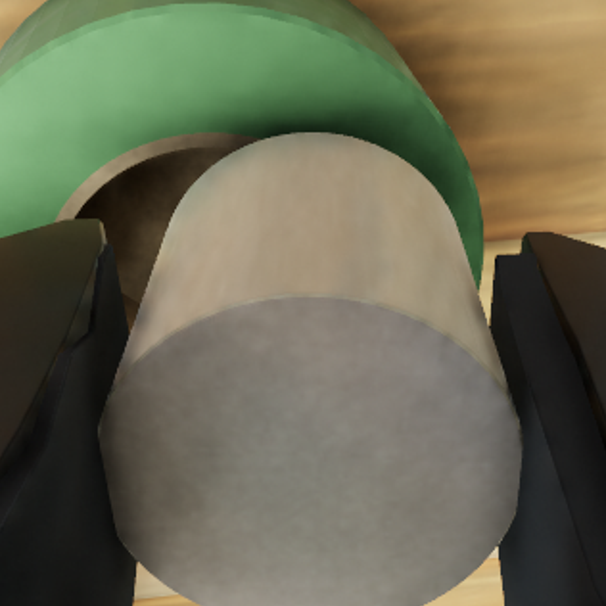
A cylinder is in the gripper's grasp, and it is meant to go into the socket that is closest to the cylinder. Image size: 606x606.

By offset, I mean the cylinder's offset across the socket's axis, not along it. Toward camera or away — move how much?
2.7 mm away from the camera.
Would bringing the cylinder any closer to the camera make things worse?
Yes
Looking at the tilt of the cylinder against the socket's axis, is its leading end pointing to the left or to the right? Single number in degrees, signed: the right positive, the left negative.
+7
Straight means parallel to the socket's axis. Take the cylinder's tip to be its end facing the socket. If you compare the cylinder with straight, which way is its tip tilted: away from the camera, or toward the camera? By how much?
Away from the camera, 4 degrees
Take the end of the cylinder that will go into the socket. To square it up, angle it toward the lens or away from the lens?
Toward the lens
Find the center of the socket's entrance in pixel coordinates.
(212, 288)
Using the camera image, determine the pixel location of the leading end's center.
(312, 275)
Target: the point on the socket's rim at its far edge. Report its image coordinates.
(233, 405)
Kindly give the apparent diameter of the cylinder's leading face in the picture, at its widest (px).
301 px
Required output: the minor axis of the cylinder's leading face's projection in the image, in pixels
266 px
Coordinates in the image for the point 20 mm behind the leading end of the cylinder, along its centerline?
(310, 394)
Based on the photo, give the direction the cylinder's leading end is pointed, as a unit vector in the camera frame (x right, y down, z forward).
[0.01, -0.47, 0.88]
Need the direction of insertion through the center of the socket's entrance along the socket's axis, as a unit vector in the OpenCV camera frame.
[-0.12, -0.51, 0.85]
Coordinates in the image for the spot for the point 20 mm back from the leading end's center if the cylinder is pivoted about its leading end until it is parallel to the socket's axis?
(344, 404)
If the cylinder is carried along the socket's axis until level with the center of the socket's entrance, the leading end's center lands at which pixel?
(306, 251)
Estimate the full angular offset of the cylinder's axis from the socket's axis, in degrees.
8 degrees
